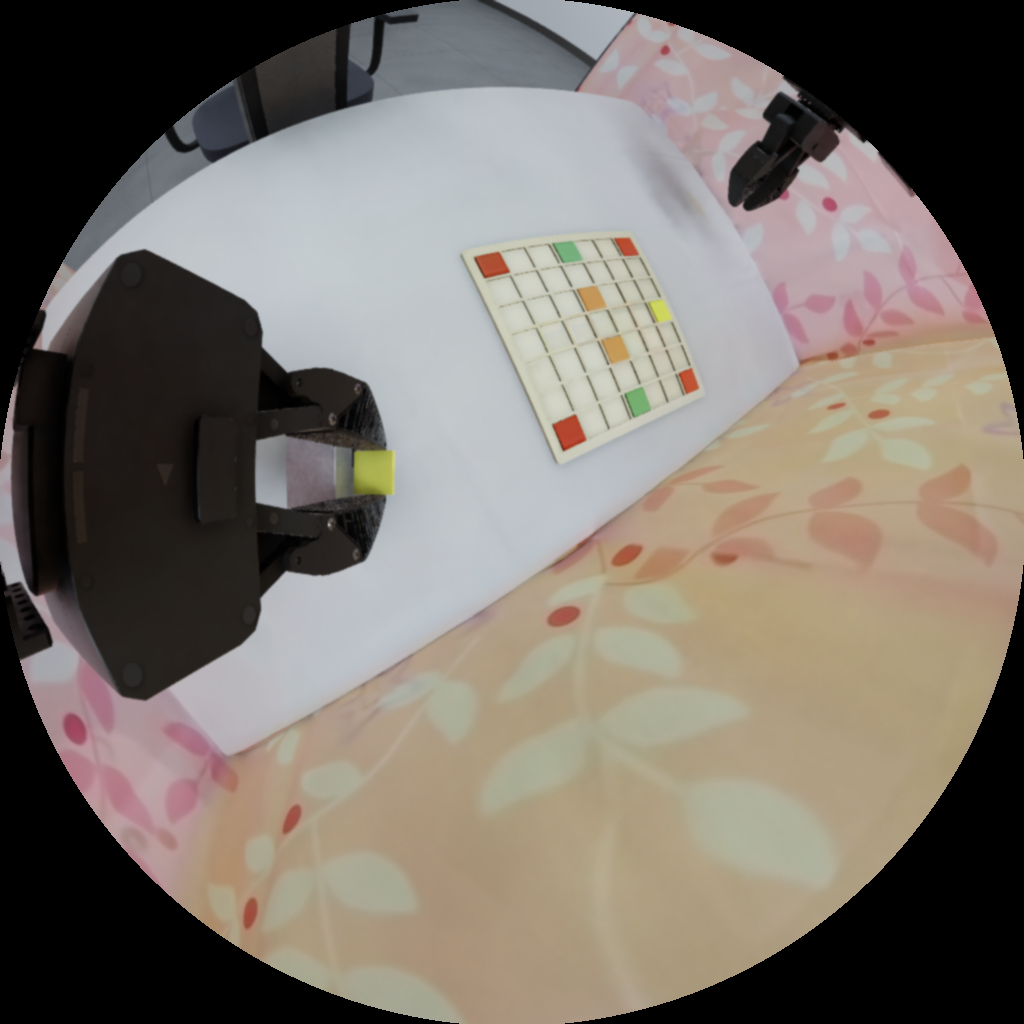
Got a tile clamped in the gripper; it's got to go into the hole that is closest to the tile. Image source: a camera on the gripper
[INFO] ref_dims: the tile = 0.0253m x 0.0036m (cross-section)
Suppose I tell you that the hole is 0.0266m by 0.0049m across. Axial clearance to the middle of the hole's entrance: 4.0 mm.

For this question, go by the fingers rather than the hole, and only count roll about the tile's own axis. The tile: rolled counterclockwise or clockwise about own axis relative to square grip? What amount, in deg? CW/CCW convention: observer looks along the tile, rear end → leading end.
0.5 degrees clockwise
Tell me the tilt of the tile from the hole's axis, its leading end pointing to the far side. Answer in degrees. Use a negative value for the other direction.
1.0
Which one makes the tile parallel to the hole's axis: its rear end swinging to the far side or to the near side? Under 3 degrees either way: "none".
none
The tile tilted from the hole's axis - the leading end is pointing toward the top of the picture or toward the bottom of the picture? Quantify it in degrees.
1.0 degrees up
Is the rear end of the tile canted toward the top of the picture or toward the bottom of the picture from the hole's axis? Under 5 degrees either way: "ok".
ok
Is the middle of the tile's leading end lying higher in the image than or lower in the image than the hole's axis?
Lower
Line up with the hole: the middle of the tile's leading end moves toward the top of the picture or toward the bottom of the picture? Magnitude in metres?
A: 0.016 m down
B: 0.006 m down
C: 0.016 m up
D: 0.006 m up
C
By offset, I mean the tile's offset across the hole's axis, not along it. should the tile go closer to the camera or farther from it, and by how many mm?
farther from the camera, 6 mm
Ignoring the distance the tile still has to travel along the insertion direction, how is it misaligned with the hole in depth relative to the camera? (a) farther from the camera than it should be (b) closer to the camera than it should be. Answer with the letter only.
b
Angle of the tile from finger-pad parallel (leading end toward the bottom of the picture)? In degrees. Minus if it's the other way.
0.0
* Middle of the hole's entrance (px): (353, 445)
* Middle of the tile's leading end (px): (355, 472)
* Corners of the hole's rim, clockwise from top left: (352, 423), (356, 424), (355, 467), (351, 467)
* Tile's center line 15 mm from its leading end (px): (377, 472)
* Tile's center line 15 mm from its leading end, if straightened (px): (377, 472)
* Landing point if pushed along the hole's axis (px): (349, 472)
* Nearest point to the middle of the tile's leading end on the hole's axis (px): (359, 445)
